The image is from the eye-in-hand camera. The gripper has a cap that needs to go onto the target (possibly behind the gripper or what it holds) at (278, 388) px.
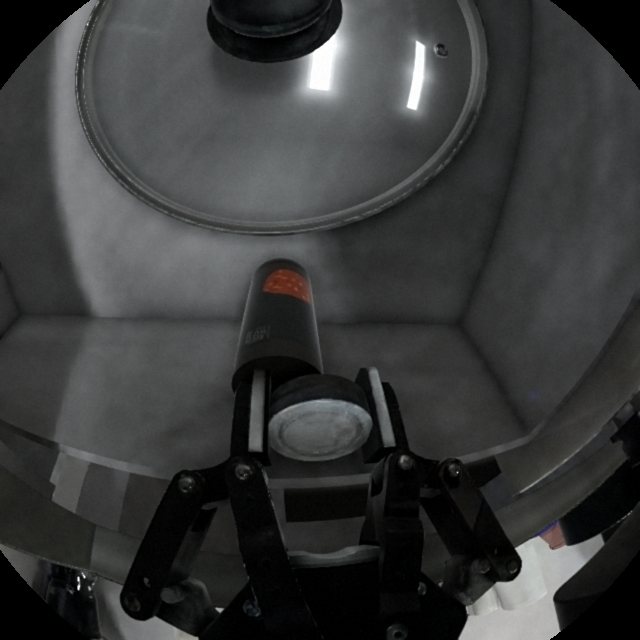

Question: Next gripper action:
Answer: Tilt the cap's rear end 5.2° away from the camera, pivoting on its leading end. Move the cap 15.6 mm left and 0.8 mm towards the camera. Then slide it straight on.
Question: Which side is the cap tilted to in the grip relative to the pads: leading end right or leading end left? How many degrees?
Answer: Right, 0.6°
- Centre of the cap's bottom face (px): (317, 409)
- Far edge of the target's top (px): (281, 414)
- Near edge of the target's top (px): (274, 355)
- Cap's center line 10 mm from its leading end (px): (319, 429)
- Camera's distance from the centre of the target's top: 11.7 cm
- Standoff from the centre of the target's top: 11.1 mm
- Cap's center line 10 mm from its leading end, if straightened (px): (319, 431)
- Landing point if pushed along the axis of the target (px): (314, 388)
